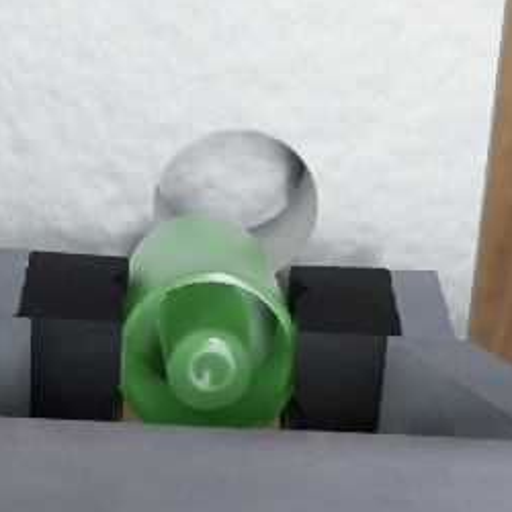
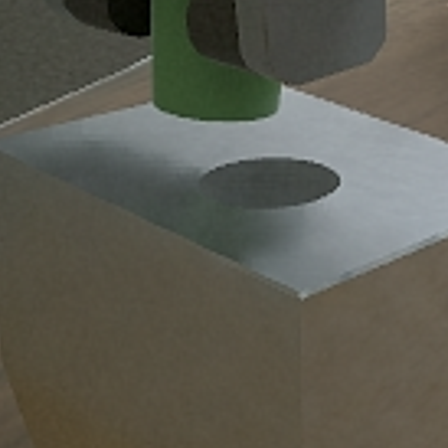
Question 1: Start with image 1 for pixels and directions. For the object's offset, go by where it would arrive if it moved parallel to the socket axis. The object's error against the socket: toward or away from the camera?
Away
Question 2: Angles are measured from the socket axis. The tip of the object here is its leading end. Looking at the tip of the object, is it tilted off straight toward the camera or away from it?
Away
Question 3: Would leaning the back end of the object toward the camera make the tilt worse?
Yes
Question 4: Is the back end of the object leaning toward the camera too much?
Yes
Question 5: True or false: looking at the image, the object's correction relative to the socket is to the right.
True
